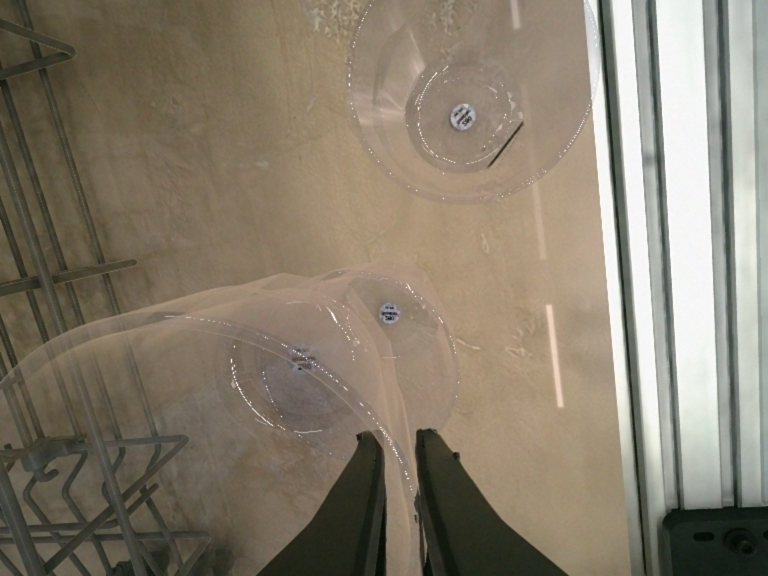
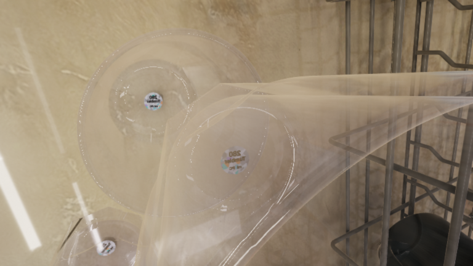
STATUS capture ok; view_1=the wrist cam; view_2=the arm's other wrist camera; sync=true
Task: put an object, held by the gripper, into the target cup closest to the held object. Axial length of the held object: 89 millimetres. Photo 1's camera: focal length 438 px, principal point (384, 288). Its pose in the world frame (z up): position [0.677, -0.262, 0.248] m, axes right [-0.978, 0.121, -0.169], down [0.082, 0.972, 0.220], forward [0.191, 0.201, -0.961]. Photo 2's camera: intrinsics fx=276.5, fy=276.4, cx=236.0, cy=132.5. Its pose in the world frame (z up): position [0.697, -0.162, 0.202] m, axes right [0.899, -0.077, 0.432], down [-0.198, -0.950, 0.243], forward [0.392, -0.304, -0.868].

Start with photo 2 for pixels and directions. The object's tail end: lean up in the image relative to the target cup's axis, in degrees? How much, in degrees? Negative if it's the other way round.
0

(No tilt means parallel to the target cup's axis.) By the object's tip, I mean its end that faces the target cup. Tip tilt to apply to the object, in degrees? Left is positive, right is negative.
+7°

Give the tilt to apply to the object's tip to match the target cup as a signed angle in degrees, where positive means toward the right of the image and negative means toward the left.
-7°

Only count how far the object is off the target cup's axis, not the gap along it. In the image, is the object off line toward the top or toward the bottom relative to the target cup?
Toward the bottom

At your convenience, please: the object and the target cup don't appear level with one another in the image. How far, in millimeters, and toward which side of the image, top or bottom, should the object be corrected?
Toward the top, 11 mm

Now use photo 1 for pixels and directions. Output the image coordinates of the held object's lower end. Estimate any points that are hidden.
(305, 355)

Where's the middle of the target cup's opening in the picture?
(355, 372)

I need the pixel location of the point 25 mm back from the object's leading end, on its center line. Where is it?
(287, 384)

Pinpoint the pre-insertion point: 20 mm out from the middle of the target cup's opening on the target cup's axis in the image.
(342, 395)

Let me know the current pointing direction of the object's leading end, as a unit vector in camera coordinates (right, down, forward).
[0.05, -0.21, 0.98]

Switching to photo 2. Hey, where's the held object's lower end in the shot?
(232, 157)

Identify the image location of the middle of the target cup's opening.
(188, 130)

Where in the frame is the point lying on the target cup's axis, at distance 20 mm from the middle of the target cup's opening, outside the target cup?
(203, 143)

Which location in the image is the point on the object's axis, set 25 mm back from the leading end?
(255, 182)

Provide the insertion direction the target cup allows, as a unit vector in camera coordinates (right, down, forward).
[-0.43, -0.24, 0.87]

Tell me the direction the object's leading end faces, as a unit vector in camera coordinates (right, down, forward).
[-0.32, -0.26, 0.91]

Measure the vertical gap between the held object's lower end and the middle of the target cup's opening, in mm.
11

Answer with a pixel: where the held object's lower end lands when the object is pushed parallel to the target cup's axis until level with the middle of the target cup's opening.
(222, 149)

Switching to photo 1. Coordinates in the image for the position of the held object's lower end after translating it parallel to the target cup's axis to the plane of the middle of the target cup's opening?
(315, 345)
